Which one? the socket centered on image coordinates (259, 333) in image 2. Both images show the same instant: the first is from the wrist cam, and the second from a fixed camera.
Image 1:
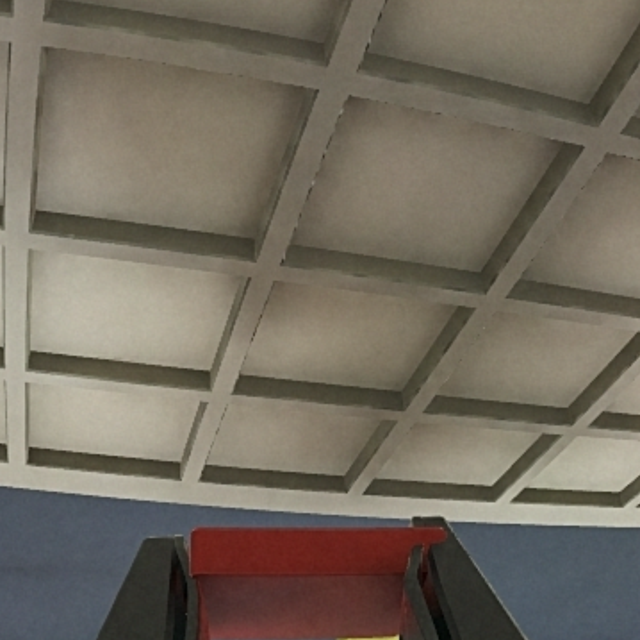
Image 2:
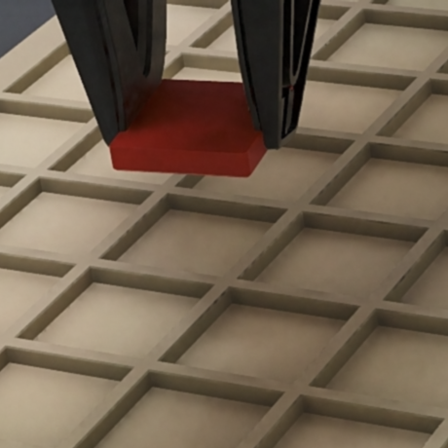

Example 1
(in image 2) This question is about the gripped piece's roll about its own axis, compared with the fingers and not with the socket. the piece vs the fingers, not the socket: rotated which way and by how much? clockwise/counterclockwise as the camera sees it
clockwise, 7°
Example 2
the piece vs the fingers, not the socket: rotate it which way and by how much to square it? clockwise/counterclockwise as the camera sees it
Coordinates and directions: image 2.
counterclockwise, 7°
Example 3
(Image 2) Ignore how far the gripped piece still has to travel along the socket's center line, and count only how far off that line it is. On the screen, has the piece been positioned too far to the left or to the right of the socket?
It has been positioned too far to the left.
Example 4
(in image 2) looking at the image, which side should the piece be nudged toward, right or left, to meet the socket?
right
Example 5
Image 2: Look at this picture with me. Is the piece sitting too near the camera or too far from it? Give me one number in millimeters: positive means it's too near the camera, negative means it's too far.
-10.6 mm
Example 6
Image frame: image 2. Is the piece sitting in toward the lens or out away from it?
out
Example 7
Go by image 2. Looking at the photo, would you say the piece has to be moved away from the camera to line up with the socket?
No
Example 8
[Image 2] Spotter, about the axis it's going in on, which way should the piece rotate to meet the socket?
Clockwise
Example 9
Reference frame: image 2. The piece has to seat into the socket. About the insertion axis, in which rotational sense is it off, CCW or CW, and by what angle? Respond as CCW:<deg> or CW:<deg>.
CCW:8
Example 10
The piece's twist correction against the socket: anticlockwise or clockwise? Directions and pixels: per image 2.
The twist correction is clockwise.
